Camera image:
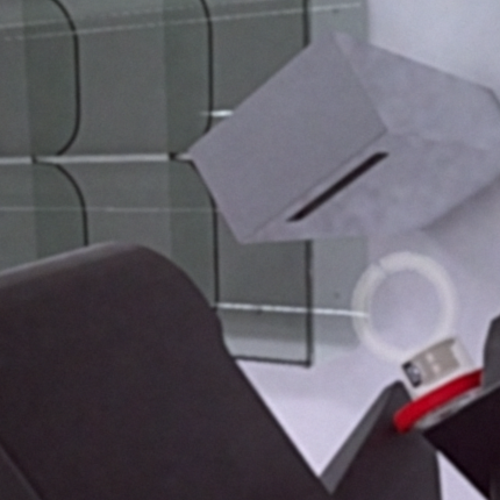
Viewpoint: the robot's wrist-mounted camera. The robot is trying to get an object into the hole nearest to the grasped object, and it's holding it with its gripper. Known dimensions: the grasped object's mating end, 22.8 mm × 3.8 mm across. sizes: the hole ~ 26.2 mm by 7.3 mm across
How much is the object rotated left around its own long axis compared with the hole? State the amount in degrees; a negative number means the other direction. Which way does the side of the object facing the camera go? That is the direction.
-6

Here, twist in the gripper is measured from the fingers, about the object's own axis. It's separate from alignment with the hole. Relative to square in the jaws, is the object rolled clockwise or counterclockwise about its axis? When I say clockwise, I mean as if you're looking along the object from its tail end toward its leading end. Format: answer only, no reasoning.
Clockwise

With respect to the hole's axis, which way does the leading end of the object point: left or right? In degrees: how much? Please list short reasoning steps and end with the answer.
Leading end at (378, 262)
30 mm back along its center line: (448, 387)
If it were straight, that would be at (450, 387)
The difference has a component of 2.1 px left
At about 4.94 px/mm, that's 2.1 / 4.94 = 0.4 mm
Its tail end leans asin(0.4 / 30) = 1° that way, so its leading end points right
=> 1° right

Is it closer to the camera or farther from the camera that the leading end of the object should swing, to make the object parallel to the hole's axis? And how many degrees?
7° closer

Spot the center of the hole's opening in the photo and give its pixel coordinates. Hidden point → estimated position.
(336, 188)

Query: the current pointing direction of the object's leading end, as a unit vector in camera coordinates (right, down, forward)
[-0.47, -0.86, 0.20]

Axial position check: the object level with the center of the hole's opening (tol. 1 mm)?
No

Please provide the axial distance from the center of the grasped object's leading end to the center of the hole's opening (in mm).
18.0

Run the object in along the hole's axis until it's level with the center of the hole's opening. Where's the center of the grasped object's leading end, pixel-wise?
(336, 188)

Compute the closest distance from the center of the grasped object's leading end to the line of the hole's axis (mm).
0.0
